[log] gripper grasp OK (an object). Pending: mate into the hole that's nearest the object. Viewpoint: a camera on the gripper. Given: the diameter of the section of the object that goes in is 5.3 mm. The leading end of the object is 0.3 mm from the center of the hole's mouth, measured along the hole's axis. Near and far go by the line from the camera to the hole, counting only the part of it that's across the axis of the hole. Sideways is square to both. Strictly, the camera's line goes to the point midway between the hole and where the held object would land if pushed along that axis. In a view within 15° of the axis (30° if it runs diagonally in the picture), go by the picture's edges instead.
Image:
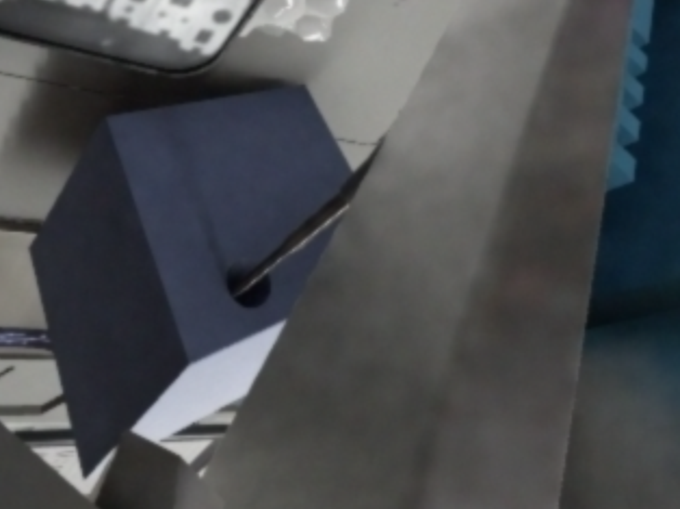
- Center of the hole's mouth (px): [248, 282]
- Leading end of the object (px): [232, 294]
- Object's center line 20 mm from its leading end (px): [307, 230]
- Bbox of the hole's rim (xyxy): [226, 257, 270, 308]
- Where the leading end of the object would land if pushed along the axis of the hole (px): [231, 295]
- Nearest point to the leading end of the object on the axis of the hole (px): [249, 281]
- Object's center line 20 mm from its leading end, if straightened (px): [286, 232]

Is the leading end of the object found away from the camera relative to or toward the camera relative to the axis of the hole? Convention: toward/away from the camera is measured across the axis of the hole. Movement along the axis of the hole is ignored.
Toward

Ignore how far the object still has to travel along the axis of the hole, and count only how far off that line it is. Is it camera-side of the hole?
Yes.

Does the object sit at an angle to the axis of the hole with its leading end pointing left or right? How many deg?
Left, 7°

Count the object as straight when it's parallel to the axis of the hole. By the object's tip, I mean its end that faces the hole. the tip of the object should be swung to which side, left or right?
right

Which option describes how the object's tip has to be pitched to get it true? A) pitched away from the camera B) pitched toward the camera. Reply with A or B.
A
